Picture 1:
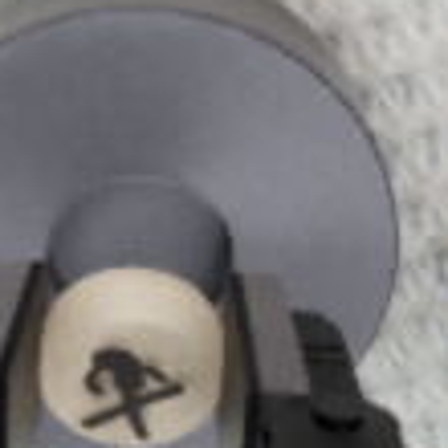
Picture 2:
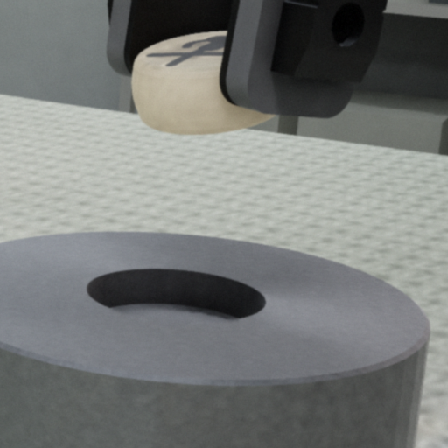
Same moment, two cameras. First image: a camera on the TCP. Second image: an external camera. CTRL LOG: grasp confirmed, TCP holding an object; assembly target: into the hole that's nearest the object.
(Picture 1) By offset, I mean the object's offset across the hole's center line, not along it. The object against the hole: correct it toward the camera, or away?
away

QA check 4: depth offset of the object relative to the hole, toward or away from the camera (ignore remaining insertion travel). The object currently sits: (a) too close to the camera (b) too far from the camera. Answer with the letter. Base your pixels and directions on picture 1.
a

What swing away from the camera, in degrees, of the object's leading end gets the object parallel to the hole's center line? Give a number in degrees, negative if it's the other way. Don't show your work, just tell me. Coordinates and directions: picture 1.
12

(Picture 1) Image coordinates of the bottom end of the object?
(134, 330)

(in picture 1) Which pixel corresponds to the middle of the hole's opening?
(139, 259)

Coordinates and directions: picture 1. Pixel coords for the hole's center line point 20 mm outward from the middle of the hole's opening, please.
(135, 322)

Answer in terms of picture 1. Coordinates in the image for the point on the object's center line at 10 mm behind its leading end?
(130, 384)

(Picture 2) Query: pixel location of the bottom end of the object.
(212, 113)

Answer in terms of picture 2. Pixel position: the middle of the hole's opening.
(175, 294)

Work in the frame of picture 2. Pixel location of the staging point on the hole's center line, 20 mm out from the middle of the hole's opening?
(185, 177)

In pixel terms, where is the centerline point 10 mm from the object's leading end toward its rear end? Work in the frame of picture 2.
(207, 53)

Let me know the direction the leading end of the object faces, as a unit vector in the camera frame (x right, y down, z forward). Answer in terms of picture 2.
[0.14, 0.91, 0.39]

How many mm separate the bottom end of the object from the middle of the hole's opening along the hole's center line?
30.3 mm

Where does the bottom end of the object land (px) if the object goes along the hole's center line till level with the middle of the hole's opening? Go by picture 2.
(197, 290)

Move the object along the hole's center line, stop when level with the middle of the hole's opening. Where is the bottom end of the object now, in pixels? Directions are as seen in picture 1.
(141, 233)

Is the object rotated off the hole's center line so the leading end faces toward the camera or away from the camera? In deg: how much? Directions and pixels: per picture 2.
8 degrees away
